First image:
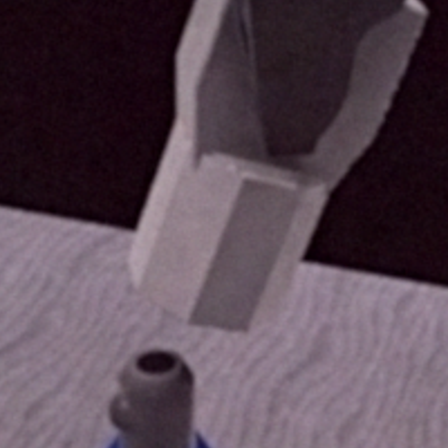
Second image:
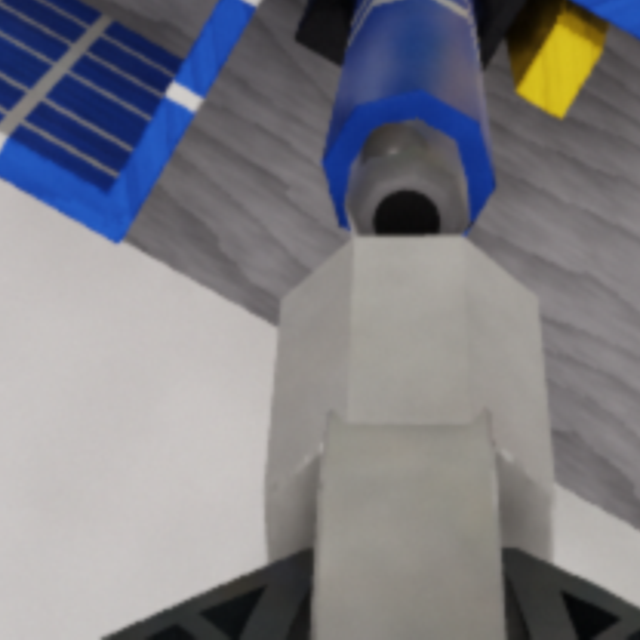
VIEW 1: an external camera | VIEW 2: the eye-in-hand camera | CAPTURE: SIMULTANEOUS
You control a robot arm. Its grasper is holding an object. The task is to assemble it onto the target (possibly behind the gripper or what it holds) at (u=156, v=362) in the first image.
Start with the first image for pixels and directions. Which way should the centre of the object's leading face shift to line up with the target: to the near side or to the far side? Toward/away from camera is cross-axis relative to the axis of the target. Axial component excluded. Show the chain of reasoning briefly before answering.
The first image: leading end at (201, 290), target at (156, 362)
The second image: leading end at (409, 338), target at (406, 222)
Let g be the gap along the axis, d the offset away from the first image's camera, and s the offset to the right in the first image
s ≈ 5.0 mm
In the first image it looks 7.7 mm out along the axis: 0.81 g + 0.59 d - 0.01 s = 7.7
In the second image it looks 0.5 mm across the axis (right is positive): 0.99 d - 0.12 s = 0.5
Solving: g = 8.8 mm, d = 1.1 mm
=> near side
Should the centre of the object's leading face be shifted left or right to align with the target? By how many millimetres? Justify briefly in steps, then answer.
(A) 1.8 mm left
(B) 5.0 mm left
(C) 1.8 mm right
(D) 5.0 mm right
Leading end at (201, 290), target at (156, 362)
Gap along the axis ≈ 8.8 mm
Pushed straight on, it lands at (201, 355)
Its miss has a component of 45.1 px right
Scale that way ≈ 9.05 px/mm
Offset = 45.1 / 9.05 = 5.0 mm
=> B
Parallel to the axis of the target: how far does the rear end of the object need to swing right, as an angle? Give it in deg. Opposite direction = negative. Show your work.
Leading end at (201, 290)
10 mm back along its center line: (232, 212)
If it were straight, that would be at (201, 210)
The difference has a component of 30.4 px right
At about 9.53 px/mm, that's 30.4 / 9.53 = 3.2 mm
Its rear end leans asin(3.2 / 10) = 19° that way, so its leading end points left
=> -19
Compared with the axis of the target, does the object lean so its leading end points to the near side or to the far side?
near side
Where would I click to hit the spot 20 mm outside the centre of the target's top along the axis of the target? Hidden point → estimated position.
(153, 205)
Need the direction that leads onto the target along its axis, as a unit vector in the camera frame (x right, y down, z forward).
[-0.08, 0.86, 0.51]
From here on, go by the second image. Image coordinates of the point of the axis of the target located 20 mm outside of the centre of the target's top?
(402, 315)
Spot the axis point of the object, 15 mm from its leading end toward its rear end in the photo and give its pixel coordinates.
(410, 503)
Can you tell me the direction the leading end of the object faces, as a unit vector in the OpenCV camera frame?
[0.01, -0.43, 0.90]
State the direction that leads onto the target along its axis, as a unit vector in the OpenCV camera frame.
[0.02, -0.11, 0.99]
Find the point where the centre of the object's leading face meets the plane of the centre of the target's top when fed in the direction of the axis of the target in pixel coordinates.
(411, 296)
